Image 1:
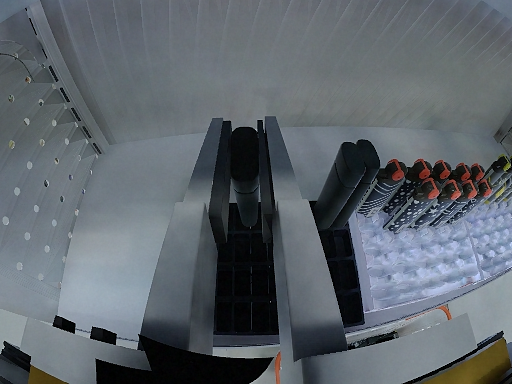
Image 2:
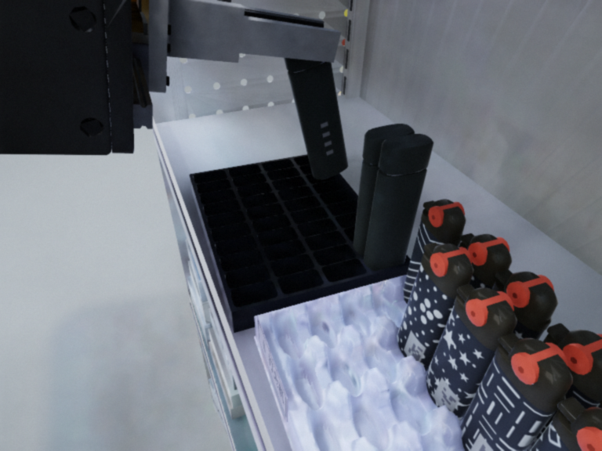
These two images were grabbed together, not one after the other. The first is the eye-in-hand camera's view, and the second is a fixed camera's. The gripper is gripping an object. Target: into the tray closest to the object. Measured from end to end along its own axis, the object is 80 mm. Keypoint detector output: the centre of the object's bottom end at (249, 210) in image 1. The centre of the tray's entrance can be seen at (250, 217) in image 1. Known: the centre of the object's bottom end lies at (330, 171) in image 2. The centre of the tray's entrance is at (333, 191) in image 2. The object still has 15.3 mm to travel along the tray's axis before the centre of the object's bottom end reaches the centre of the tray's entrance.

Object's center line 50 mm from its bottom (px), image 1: (246, 182)
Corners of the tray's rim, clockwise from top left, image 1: (188, 205), (313, 202), (317, 228), (184, 231)
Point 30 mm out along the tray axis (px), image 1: (248, 194)
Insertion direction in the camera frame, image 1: [0.02, 0.55, 0.83]
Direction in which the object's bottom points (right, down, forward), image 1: [-0.01, 0.33, 0.94]
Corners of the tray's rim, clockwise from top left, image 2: (292, 158), (320, 153), (386, 234), (351, 243)
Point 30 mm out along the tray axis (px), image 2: (337, 148)
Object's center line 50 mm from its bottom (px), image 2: (315, 95)
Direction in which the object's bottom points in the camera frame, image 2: [0.21, 0.69, 0.69]
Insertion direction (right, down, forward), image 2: [-0.02, 0.78, 0.63]
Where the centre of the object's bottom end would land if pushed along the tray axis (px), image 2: (329, 192)
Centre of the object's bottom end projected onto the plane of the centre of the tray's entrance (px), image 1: (250, 221)
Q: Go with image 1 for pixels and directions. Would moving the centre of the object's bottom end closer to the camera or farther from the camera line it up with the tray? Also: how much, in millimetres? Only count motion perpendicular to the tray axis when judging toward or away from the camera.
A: Farther, 3.1 mm
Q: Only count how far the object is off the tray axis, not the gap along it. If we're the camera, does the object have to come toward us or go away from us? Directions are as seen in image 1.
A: away from us
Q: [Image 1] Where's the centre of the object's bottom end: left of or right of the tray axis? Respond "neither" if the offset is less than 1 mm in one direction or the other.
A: neither
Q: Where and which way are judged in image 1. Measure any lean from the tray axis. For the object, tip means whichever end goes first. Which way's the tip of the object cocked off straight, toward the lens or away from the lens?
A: Away
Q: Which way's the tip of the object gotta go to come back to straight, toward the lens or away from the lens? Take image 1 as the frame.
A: Toward
